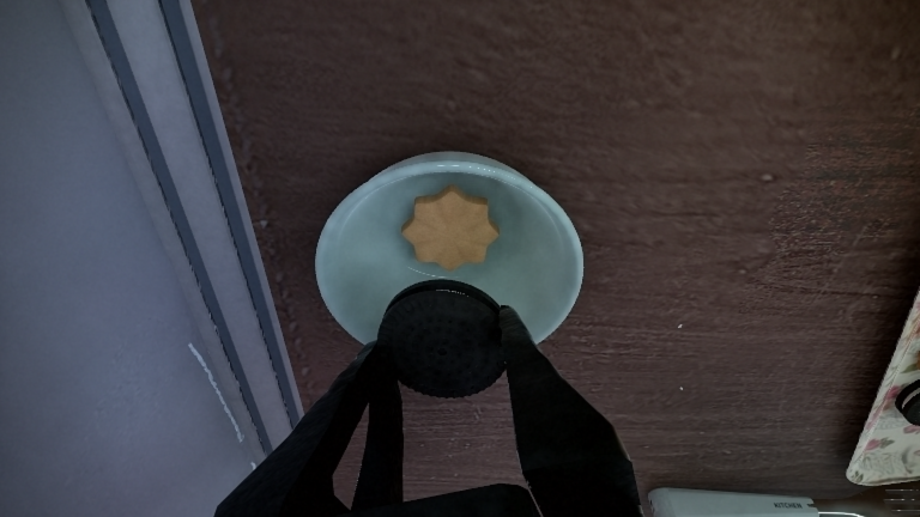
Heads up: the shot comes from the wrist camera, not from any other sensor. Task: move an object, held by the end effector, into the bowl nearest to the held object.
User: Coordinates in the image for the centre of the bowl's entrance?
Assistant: [449, 284]
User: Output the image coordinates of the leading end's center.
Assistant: [446, 331]
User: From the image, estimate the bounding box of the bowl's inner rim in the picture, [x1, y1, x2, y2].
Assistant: [322, 171, 575, 366]
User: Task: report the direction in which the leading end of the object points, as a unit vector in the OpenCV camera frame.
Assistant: [0.09, -0.51, 0.86]
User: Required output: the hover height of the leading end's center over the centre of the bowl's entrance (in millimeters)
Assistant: 25.0 mm
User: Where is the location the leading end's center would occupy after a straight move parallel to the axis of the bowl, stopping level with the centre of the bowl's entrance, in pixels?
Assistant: [447, 285]
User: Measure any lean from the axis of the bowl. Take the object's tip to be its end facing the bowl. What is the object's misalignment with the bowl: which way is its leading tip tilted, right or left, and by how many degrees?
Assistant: Right, 5.9 degrees
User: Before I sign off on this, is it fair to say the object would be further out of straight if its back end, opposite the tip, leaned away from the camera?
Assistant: No
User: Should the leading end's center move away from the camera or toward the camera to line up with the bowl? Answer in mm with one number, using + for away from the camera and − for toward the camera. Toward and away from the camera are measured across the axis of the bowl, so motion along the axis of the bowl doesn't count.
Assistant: -0.4
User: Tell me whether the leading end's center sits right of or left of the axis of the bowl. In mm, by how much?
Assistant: left, 1.1 mm
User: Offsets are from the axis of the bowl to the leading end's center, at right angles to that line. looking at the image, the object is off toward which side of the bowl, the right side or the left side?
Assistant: the left side
